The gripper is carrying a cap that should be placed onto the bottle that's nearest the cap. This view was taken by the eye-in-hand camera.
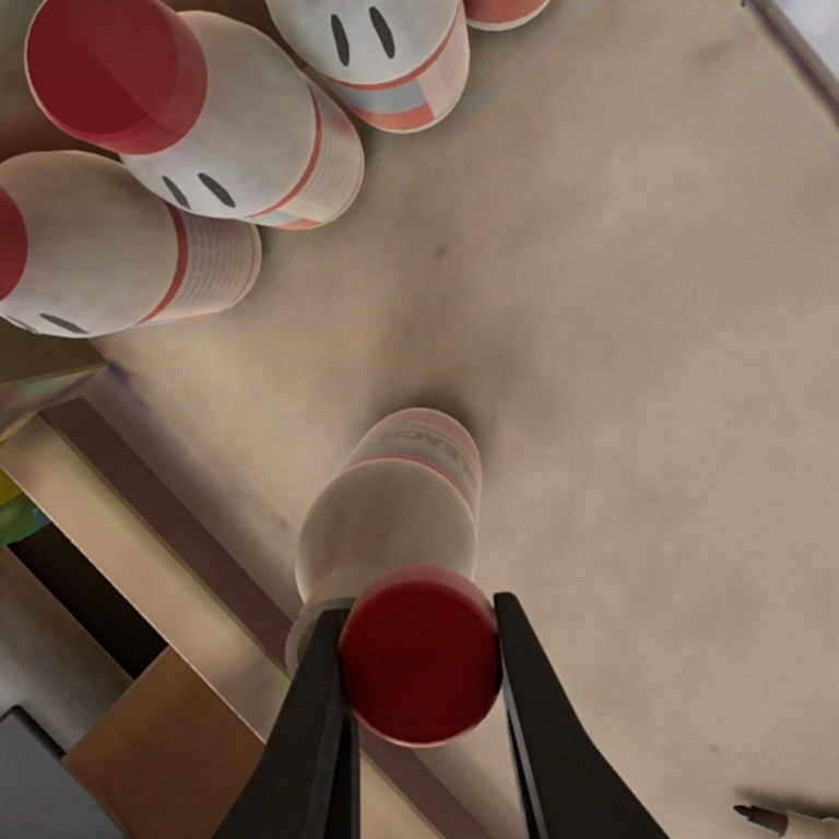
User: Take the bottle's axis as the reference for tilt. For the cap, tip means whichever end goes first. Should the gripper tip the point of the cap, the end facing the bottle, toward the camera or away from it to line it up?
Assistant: Toward the camera

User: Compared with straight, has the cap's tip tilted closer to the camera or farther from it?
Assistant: Farther from the camera.

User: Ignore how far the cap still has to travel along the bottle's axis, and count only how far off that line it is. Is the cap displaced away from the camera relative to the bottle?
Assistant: No

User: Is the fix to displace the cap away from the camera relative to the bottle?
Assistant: Yes

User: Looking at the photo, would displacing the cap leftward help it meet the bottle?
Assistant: Yes
